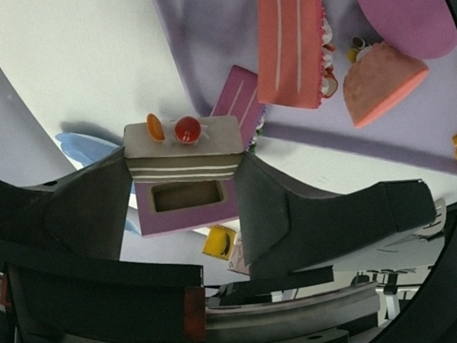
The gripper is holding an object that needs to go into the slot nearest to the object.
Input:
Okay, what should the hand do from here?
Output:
Tilt the object's rear end 3° toward the viewer, pivoting on its leading end. Twist it 8° anticlockwise, as seen from its rear end. Move the object 4.9 mm to the right and 1.6 mm away from the viewer. Then slide it straight in.
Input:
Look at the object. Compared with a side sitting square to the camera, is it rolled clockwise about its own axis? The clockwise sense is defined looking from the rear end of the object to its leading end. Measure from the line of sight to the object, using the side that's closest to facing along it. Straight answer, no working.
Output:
no
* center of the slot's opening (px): x=187, y=193
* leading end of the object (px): x=181, y=164
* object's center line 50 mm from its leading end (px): x=183, y=119
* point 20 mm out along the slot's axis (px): x=187, y=187
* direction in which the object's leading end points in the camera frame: [-0.01, 0.51, 0.86]
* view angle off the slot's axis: 16°
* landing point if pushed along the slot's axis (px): x=182, y=195
